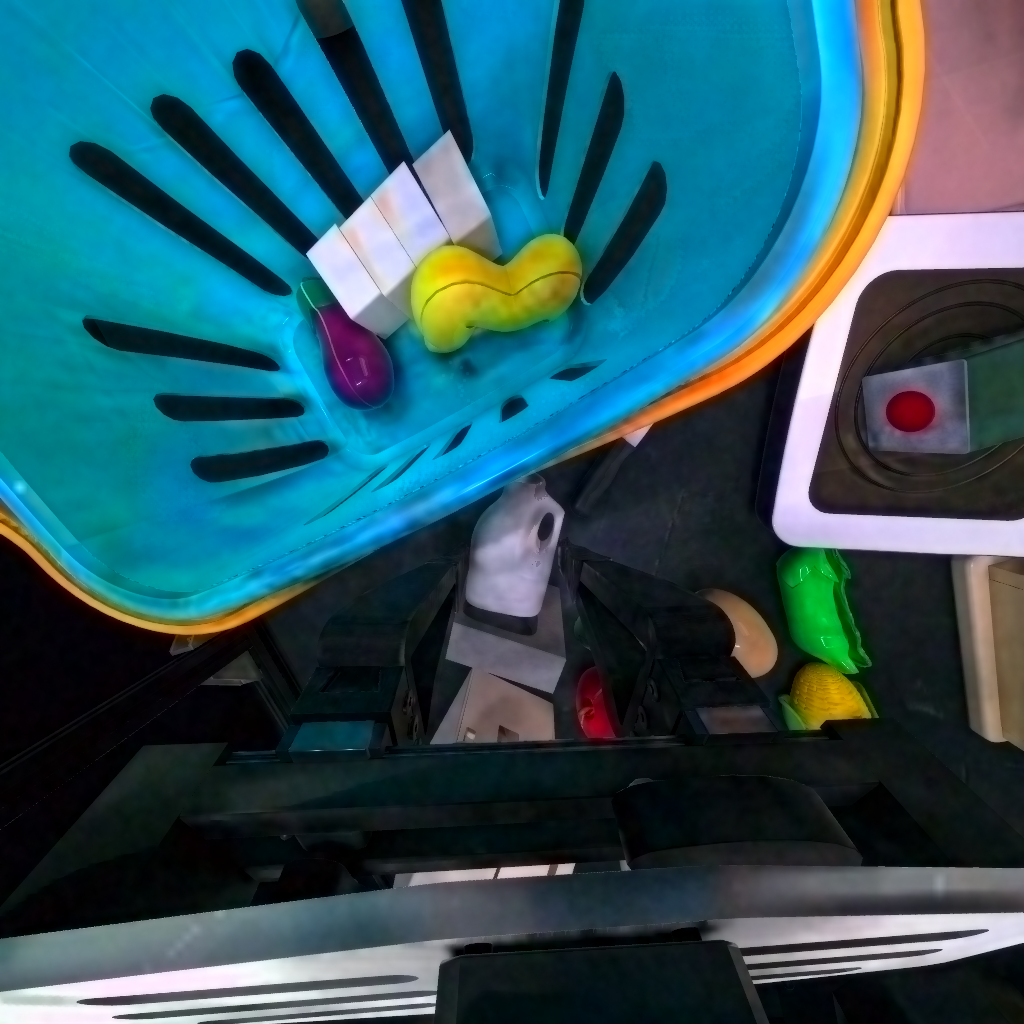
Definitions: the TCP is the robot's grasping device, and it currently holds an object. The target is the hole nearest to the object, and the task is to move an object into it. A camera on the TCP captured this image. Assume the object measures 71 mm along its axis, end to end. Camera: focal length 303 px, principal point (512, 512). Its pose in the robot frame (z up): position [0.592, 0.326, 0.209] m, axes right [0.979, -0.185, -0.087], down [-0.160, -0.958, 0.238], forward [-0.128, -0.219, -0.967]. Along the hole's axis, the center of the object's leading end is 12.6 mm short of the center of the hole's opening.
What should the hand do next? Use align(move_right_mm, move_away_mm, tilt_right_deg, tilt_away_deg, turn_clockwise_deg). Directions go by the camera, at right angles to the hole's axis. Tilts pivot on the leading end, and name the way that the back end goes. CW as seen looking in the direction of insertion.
align(1.2, 4.1, 5, 13, 0)
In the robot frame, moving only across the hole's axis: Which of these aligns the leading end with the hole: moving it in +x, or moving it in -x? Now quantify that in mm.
+x, 1.2 mm
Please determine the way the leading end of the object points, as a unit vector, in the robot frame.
[-0.35, -0.91, -0.22]
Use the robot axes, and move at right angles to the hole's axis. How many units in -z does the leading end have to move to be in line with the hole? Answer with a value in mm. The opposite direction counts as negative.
4.1
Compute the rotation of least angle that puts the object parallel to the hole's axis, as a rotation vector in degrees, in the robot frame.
[-11, 6, -6]
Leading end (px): (504, 595)
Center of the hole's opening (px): (501, 611)
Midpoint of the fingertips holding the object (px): (512, 547)
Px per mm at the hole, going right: 1.7
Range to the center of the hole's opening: 18.4 cm
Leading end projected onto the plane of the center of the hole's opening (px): (498, 614)
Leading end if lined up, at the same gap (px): (507, 592)
